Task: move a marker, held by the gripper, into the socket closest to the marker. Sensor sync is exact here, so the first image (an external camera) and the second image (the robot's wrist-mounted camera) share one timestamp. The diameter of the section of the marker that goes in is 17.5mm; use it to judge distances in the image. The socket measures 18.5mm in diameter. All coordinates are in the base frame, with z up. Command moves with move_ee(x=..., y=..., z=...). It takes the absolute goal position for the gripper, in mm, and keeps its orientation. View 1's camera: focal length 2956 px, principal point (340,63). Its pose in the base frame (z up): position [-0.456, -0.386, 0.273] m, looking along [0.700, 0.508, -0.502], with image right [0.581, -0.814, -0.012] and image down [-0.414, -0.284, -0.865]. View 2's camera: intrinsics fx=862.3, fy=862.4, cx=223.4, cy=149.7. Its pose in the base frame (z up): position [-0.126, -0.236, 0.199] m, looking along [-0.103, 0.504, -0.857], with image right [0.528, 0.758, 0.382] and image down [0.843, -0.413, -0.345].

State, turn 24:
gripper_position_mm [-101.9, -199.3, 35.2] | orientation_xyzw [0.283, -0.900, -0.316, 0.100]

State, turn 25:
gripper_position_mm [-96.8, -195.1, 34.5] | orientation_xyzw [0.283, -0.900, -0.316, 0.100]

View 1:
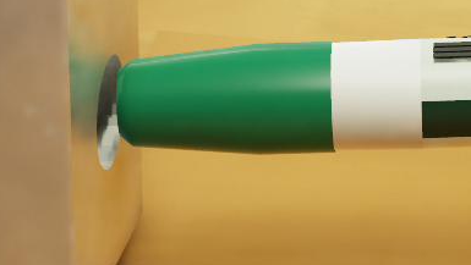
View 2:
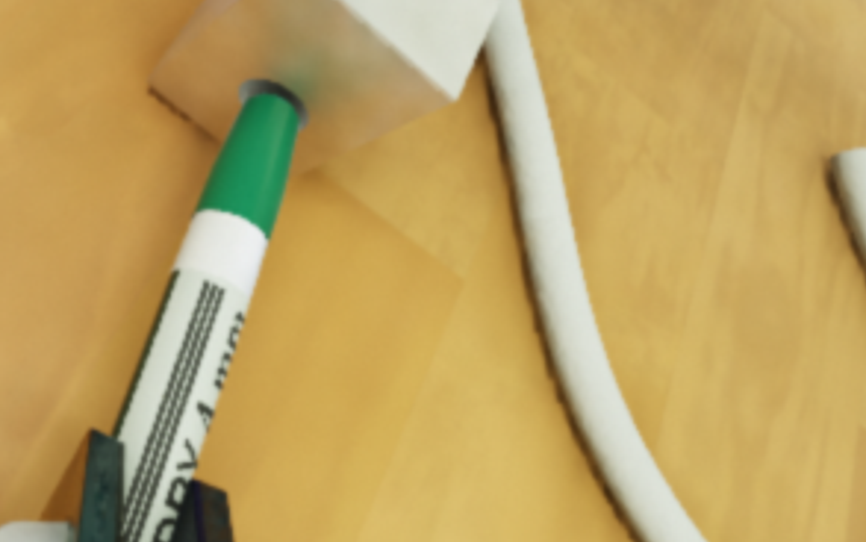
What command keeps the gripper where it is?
move_ee(x=-96.8, y=-195.1, z=34.5)
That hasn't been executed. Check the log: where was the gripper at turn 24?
[-101.9, -199.3, 35.2]
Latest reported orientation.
[0.283, -0.900, -0.316, 0.100]
